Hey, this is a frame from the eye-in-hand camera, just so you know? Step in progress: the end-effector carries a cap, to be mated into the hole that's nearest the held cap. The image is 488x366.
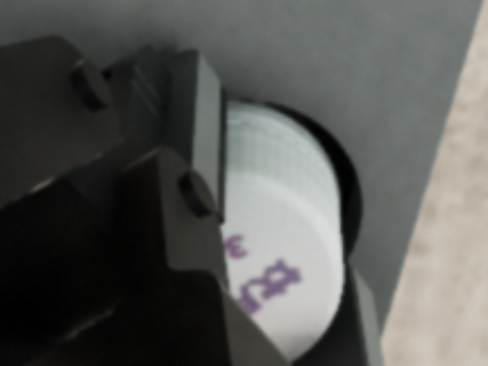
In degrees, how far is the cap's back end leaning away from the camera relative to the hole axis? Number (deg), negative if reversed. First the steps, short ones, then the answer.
Leading end at (224,203)
10 mm back along its center line: (224,242)
If it were straight, that would be at (225,242)
The difference has a component of 0.5 px away from the camera
At about 6.75 px/mm, that's 0.5 / 6.75 = 0.1 mm
Its back end leans asin(0.1 / 10) = 1° that way, so its leading end points towards the camera
Final answer: 1
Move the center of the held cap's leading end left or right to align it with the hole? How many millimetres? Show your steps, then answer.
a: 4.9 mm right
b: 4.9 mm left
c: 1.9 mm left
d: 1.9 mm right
Leading end at (224,203), hole at (238,212)
Gap along the axis ≈ 3.5 mm
Pushed straight in, it lands at (224,191)
Its miss has a component of 13.9 px left
Scale that way ≈ 7.22 px/mm
Offset = 13.9 / 7.22 = 1.9 mm
Final answer: d
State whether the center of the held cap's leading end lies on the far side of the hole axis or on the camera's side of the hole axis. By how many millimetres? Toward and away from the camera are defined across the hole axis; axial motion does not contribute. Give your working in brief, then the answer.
Leading end at (224,203), hole at (238,212)
Gap along the axis ≈ 3.5 mm
Pushed straight in, it lands at (224,191)
Its miss has a component of 21.6 px towards the camera
Scale that way ≈ 6.37 px/mm
Offset = 21.6 / 6.37 = 3.4 mm
Final answer: 3.4 mm to the camera's side
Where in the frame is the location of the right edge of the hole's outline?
(362,207)
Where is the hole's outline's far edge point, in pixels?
(241,318)
